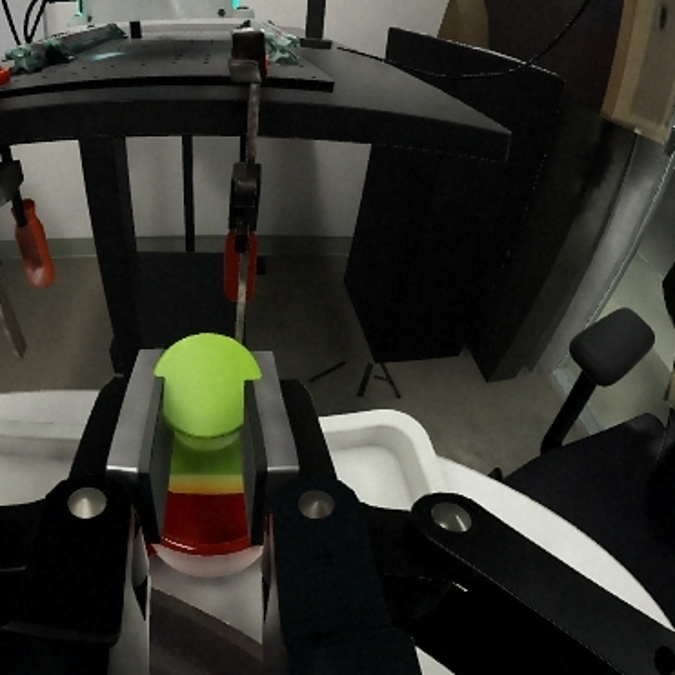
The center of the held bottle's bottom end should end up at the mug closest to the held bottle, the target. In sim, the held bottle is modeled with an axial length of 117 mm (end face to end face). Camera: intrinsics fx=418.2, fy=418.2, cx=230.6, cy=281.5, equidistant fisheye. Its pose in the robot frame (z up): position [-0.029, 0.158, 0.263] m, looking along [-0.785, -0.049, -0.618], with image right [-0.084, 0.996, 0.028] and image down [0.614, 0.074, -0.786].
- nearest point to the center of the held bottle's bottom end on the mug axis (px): (208, 455)
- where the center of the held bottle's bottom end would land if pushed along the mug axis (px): (209, 469)
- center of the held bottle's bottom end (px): (209, 463)
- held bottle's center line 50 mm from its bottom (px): (208, 444)

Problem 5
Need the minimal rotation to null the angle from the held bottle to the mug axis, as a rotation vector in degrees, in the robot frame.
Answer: [3, -19, 0]

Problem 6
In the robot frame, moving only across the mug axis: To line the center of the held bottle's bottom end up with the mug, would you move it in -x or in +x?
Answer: -x
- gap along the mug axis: 6 mm

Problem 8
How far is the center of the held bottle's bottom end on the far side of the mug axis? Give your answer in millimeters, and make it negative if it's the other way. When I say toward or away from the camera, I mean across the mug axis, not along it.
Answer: -4

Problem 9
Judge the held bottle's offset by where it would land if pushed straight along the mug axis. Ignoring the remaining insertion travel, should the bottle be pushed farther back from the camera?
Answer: Yes.

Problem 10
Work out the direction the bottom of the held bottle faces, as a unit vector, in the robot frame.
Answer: [-0.33, -0.04, -0.94]

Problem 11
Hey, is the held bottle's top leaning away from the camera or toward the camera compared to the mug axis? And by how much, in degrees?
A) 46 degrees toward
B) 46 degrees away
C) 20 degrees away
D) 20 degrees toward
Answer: D
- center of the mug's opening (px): (208, 461)
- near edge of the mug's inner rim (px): (211, 544)
